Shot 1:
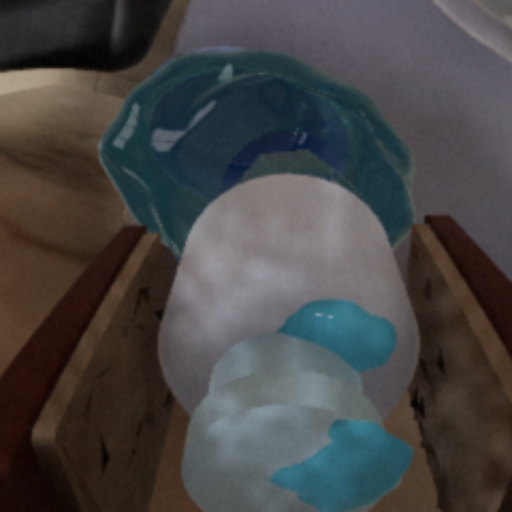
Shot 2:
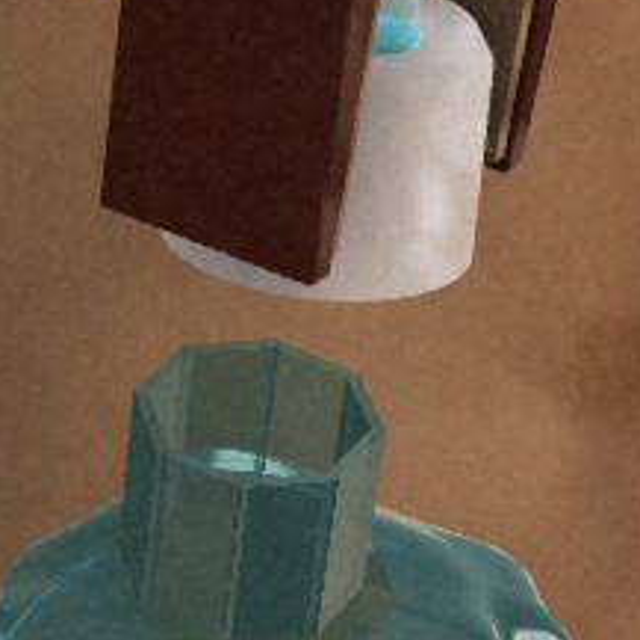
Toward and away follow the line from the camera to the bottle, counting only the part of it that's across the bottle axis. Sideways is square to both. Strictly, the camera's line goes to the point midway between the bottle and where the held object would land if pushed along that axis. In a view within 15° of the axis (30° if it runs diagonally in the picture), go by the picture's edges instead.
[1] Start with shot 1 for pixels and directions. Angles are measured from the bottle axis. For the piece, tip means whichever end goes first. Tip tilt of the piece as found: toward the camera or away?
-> As found, the tip is tilted 1.9° toward the camera.
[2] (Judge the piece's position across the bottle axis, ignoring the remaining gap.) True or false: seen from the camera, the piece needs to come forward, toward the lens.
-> False
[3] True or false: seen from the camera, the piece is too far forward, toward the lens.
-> True
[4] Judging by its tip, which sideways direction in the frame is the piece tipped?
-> Right
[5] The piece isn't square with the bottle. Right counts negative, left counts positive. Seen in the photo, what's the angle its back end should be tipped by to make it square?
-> -11.8°
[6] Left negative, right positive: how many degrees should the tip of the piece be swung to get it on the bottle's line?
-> -11.8°
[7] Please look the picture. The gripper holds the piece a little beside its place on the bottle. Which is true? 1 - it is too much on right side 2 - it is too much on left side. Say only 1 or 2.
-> 2
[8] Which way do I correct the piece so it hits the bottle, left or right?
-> right
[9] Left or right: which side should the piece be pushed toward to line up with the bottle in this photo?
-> right
